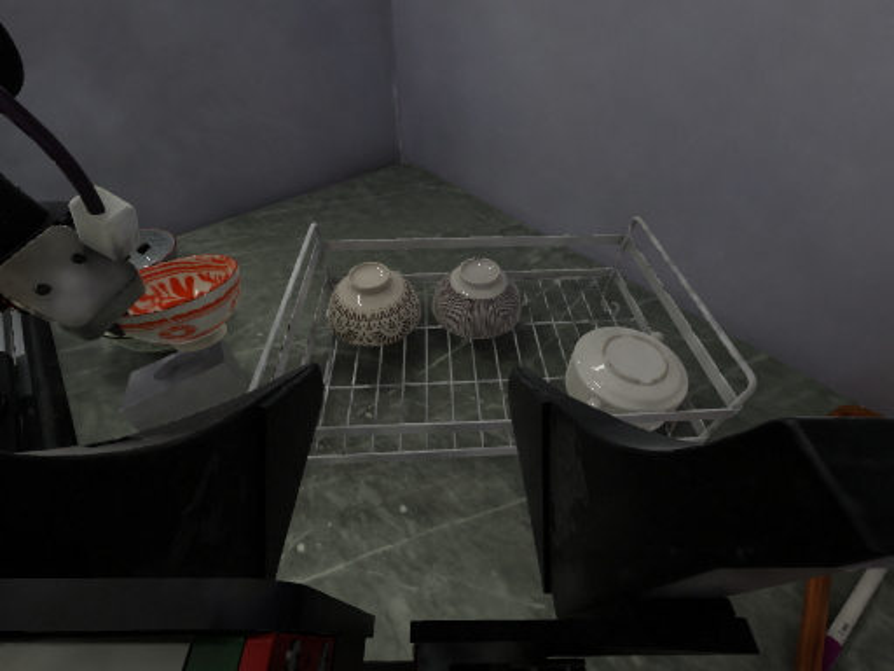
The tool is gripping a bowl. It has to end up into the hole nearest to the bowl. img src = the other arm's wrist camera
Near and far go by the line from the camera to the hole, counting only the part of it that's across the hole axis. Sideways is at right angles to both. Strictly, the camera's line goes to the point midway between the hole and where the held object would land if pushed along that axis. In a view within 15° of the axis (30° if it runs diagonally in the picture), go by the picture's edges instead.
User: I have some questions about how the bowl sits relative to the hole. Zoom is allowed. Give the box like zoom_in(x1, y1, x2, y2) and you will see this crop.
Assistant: zoom_in(120, 170, 330, 380)
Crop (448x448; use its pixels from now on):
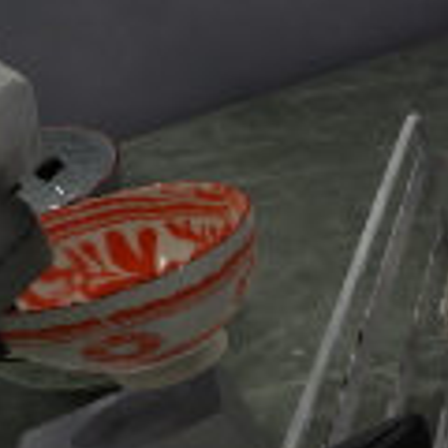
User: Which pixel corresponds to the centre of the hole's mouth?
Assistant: (131, 414)
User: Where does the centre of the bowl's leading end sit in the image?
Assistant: (174, 359)
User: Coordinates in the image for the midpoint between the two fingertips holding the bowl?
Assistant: (20, 344)
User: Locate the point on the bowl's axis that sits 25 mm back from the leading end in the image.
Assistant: (148, 315)
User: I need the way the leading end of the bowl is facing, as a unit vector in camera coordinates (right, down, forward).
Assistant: [0.08, 0.80, 0.59]
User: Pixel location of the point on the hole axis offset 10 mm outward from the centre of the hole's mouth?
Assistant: (118, 397)
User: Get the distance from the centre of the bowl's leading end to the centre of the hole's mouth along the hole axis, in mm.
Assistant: 20.0 mm
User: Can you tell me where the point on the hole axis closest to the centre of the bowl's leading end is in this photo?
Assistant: (105, 380)
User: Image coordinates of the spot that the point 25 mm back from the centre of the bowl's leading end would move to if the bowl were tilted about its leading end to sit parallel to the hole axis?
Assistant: (143, 314)
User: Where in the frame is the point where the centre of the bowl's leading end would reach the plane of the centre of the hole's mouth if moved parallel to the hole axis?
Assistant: (198, 393)
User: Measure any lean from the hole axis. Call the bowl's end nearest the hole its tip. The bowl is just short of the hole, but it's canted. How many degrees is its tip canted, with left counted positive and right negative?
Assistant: +4°
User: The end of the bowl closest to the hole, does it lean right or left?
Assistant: It leans left.
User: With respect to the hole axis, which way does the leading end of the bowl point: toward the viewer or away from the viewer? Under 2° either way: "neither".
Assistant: Away
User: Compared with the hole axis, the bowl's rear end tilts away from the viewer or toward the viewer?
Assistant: Toward
